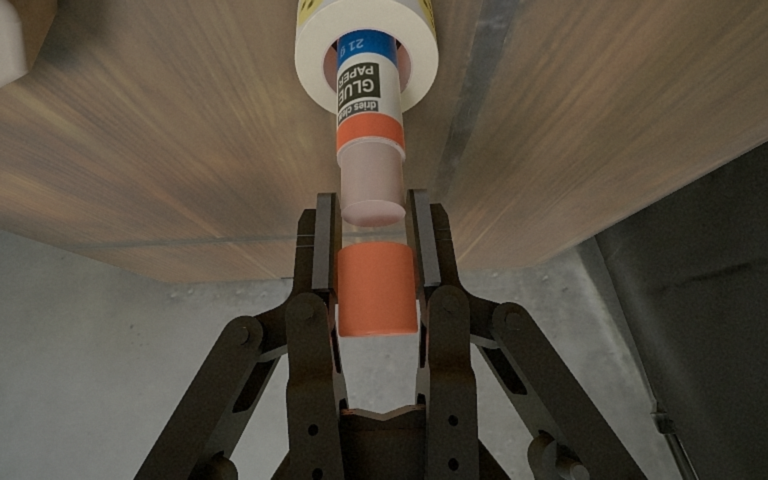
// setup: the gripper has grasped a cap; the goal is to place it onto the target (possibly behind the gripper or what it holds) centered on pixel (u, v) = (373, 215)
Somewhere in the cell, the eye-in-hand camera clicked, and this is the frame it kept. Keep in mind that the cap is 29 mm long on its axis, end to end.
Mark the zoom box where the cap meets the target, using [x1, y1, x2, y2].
[260, 140, 490, 370]
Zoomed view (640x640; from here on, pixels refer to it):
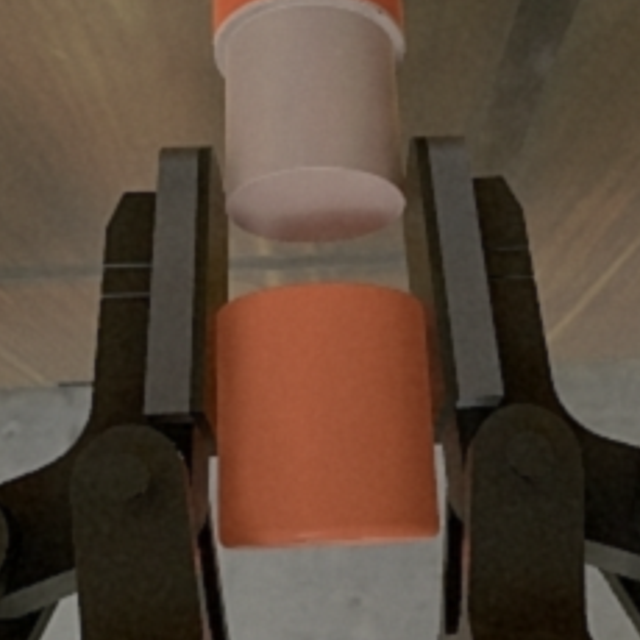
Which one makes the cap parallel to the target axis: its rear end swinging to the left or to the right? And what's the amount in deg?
0°
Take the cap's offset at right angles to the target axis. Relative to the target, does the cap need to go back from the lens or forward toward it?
Forward toward the lens, 3.1 mm.
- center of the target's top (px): (315,209)
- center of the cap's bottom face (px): (320,315)
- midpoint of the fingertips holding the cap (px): (316,215)
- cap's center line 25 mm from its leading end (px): (328,512)
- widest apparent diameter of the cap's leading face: 207 px
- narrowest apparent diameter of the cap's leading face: 59 px
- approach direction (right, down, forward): [-0.05, -0.94, 0.34]
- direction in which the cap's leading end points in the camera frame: [-0.05, -0.94, 0.32]
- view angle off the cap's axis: 73°
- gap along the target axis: 13.7 mm
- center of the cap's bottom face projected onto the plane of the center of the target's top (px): (316,219)
